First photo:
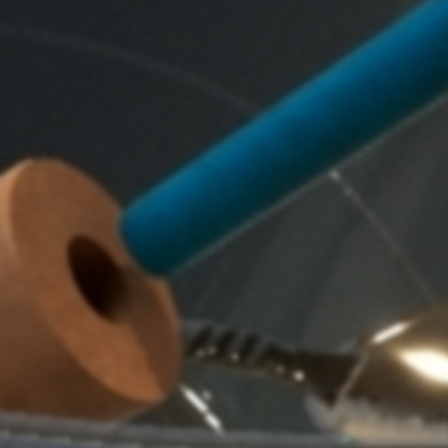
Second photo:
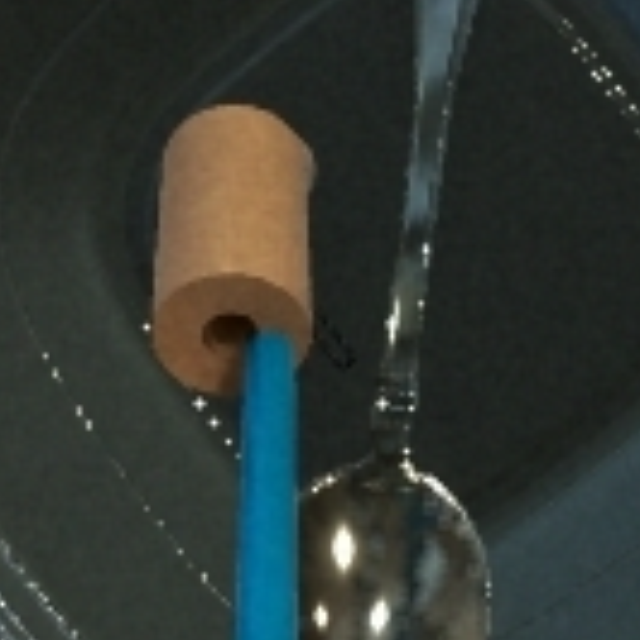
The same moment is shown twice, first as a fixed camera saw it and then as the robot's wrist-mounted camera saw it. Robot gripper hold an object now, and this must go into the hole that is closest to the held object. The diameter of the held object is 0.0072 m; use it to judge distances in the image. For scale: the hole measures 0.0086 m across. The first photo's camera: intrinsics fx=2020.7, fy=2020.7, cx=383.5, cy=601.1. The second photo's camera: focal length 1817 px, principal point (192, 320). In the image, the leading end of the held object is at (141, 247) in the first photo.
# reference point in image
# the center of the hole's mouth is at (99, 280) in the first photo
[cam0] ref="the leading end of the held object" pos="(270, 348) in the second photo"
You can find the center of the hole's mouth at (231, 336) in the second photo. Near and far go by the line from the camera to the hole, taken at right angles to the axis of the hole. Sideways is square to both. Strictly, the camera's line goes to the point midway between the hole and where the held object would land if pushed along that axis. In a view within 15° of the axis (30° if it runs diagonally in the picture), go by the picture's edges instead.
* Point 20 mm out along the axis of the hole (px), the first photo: (285, 175)
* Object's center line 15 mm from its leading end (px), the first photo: (269, 161)
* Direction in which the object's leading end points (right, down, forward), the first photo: [-0.79, 0.41, 0.46]
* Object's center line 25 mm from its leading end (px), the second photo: (268, 456)
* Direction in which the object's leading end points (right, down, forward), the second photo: [0.04, -0.57, 0.82]
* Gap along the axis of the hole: 2.2 mm
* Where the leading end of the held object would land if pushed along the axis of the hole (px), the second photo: (270, 339)
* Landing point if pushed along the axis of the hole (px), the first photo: (121, 258)
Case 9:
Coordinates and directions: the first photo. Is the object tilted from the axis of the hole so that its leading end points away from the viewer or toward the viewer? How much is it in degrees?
2 deg away
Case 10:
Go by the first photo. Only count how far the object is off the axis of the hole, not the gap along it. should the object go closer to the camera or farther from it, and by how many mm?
closer to the camera, 5.7 mm
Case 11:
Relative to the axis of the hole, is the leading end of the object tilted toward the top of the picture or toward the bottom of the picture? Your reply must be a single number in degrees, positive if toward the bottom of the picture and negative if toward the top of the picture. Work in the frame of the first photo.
4
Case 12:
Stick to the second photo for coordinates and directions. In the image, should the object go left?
Yes
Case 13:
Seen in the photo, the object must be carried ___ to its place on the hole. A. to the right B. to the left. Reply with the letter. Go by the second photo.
B
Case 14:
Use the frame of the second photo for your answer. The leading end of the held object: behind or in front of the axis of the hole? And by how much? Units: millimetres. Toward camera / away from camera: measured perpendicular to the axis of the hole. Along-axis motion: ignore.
0.6 mm behind
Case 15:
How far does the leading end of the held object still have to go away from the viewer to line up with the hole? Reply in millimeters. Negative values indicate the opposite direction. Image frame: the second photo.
-0.6
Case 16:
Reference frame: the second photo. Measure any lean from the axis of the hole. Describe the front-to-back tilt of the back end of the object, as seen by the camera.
Leaning toward the camera
